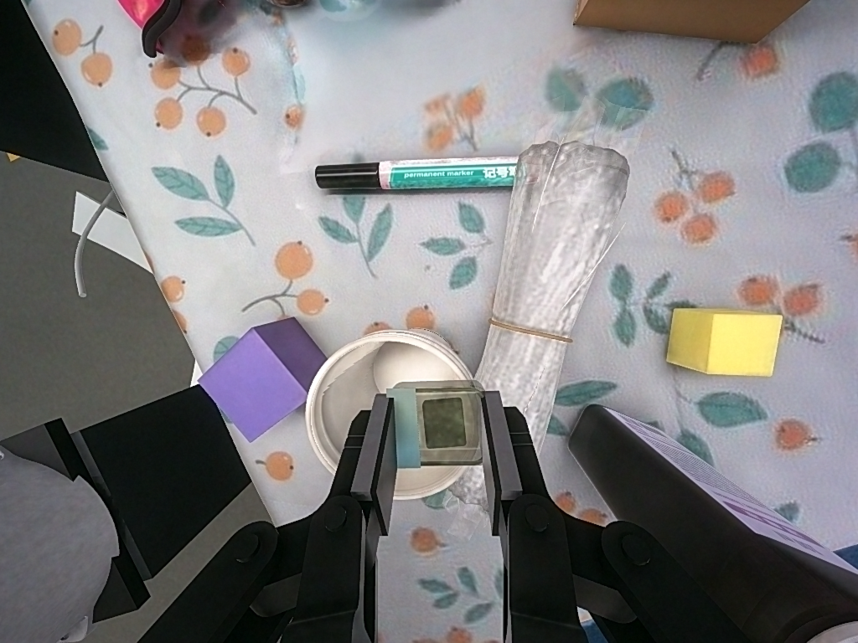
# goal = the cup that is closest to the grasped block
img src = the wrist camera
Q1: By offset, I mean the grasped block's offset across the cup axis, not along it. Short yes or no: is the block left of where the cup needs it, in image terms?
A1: No
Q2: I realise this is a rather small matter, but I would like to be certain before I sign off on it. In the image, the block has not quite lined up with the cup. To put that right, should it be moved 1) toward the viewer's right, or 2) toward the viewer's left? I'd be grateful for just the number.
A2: 2
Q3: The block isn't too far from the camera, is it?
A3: No, it isn't.
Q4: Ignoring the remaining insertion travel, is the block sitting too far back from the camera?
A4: No.
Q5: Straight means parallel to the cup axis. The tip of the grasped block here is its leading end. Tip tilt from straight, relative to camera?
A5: 5° away from the camera.
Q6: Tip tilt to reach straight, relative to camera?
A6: 5° toward the camera.
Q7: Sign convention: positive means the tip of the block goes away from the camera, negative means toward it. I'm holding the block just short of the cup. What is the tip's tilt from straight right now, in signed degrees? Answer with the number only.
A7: 5
